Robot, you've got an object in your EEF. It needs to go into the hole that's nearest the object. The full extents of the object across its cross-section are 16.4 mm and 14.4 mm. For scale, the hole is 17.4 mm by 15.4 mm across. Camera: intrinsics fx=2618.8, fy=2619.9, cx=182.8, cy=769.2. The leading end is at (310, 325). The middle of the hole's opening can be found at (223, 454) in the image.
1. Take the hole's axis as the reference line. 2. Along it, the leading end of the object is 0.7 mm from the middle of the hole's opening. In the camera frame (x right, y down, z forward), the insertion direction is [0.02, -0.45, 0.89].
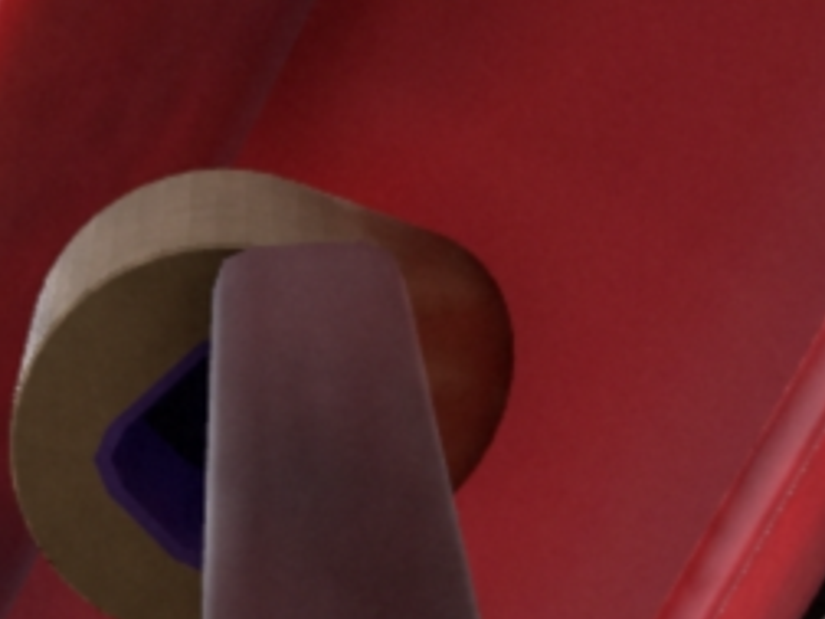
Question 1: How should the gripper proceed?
Turn the object 40.1° counterclockwise, as seen from its tail end. Move the object 0.0080 m left and 0.0117 m to the far side. Then slide it straight in.
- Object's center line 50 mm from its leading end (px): (328, 521)
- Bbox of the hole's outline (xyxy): [115, 346, 331, 558]
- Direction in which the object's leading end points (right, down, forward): [0.02, -0.42, 0.91]
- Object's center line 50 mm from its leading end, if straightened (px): (328, 539)
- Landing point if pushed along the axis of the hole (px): (310, 323)
